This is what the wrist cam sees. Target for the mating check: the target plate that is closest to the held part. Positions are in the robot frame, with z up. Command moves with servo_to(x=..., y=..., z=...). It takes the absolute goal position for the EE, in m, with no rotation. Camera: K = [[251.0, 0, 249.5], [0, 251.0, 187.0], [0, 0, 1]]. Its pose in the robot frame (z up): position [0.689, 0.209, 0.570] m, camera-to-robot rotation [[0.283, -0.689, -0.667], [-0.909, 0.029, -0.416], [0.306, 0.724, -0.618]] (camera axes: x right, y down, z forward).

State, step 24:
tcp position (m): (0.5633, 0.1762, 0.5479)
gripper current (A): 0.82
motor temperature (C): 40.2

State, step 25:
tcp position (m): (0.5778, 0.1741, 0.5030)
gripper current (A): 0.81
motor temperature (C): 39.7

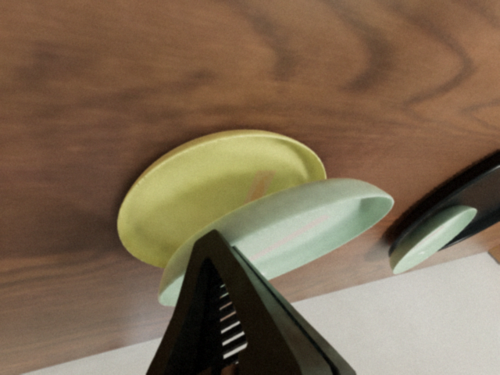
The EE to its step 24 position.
servo_to(x=0.5633, y=0.1762, z=0.5479)
